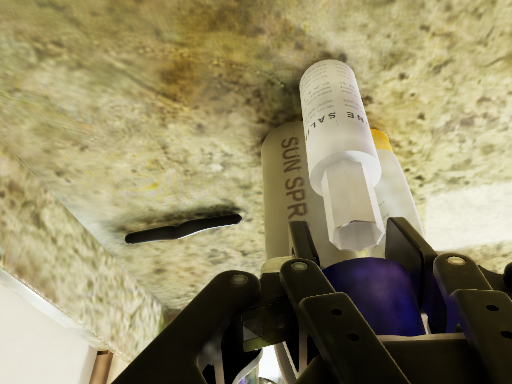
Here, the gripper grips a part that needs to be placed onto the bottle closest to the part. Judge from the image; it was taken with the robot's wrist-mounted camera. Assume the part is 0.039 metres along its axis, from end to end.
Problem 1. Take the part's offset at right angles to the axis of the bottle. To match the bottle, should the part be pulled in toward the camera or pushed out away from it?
Pushed out

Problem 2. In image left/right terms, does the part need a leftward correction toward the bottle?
No

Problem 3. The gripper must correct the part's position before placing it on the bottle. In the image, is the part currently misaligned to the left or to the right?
To the left

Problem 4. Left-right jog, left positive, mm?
-2.5 mm
